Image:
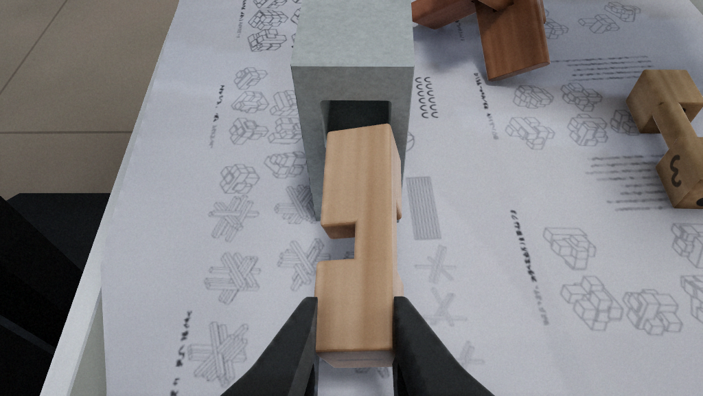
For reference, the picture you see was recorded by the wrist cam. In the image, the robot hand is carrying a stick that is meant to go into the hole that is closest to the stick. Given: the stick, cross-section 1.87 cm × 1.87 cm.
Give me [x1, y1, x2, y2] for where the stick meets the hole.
[190, 56, 530, 396]
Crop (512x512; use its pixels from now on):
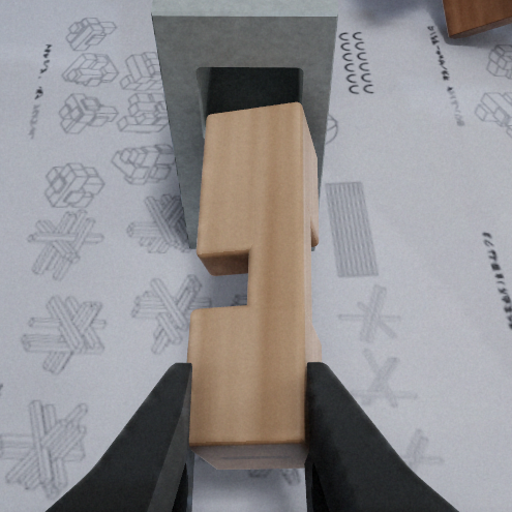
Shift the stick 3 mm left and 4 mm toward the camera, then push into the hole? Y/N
No. Swing the stick's rear end 5° toward the camera, pivoting on its leading end. Twist it 13° clockwise, as seen from its rear end. Then make that move, and guide it straight in.
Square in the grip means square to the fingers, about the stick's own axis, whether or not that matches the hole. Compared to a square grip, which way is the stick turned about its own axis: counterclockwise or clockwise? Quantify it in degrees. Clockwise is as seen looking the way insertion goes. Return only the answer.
counterclockwise, 14°
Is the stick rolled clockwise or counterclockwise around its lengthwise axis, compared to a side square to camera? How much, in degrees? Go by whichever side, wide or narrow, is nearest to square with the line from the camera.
counterclockwise, 14°
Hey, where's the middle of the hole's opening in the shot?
(250, 106)
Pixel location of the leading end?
(263, 135)
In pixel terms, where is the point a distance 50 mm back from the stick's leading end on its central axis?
(257, 381)
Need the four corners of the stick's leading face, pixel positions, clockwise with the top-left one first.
(205, 112), (301, 98), (318, 156), (231, 167)
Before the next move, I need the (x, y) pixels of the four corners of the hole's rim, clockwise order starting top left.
(195, 66), (303, 67), (299, 141), (203, 140)
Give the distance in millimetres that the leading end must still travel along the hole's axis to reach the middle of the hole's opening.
4 mm
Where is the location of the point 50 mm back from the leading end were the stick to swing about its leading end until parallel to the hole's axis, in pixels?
(256, 370)
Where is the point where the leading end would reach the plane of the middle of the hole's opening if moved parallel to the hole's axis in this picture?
(264, 120)
